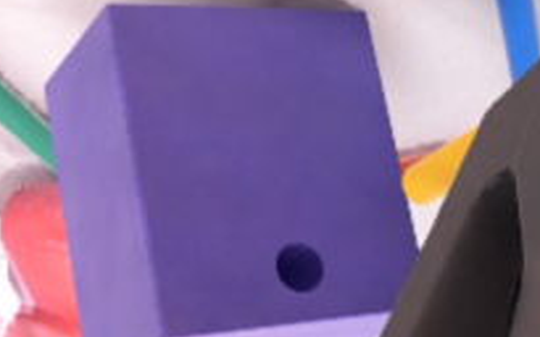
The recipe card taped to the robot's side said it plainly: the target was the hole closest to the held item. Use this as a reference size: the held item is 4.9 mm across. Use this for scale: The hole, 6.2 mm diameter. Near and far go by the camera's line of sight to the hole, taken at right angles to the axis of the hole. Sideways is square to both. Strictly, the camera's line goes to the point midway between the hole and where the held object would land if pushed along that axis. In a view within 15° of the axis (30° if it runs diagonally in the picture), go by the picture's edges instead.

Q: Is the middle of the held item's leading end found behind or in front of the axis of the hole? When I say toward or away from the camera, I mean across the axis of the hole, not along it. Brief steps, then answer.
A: Leading end at (419, 185), hole at (300, 267)
Gap along the axis ≈ 18.6 mm
Pushed straight in, it lands at (345, 236)
Its miss has a component of 54.7 px away from the viewer
Scale that way ≈ 7.26 px/mm
Offset = 54.7 / 7.26 = 7.5 mm
Final answer: behind
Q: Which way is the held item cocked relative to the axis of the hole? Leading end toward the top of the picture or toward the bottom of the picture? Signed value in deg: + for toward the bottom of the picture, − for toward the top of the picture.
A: -2
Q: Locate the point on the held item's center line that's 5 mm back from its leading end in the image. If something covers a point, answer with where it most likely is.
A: (441, 173)
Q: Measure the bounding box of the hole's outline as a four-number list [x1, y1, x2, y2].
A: [276, 243, 323, 292]
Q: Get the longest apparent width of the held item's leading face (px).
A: 43
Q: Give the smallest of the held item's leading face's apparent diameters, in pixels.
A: 36
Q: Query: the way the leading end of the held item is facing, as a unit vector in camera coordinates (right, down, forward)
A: [-0.57, 0.31, 0.76]
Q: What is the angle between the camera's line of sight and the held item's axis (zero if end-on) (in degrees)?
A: 33
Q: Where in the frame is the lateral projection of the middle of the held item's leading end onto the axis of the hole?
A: (372, 217)
